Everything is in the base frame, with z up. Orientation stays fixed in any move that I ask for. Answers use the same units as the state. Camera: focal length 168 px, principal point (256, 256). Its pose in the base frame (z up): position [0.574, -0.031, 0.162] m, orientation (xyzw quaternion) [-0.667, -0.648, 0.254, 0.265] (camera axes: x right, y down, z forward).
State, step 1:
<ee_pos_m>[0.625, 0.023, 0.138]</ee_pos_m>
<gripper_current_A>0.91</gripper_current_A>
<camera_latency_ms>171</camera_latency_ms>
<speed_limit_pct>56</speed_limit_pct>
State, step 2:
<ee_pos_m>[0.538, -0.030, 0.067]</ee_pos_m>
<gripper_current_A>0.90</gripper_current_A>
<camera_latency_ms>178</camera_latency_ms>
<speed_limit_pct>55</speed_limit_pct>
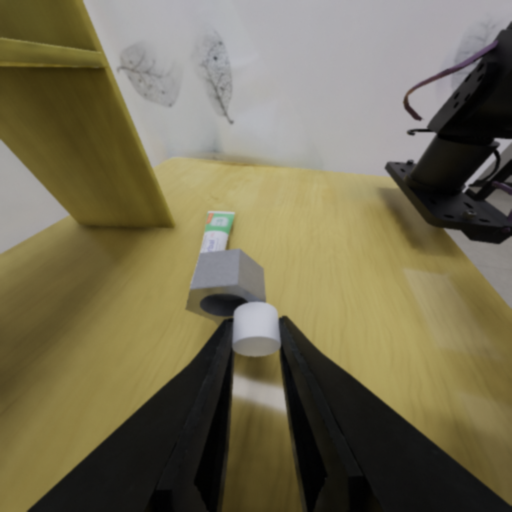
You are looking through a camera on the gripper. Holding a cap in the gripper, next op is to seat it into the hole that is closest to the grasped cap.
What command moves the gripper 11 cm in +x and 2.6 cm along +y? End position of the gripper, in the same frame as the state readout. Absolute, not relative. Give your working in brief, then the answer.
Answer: Now at [0.538, -0.030, 0.067]
Move by [0.110, 0.026, 0.000]
x: 0.538 + 0.110 = 0.648
y: -0.030 + 0.026 = -0.004
z: 0.067 + 0.000 = 0.067
Final answer: [0.648, -0.004, 0.067]

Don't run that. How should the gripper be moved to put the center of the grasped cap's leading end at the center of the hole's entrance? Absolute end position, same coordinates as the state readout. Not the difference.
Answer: [0.537, -0.047, 0.075]
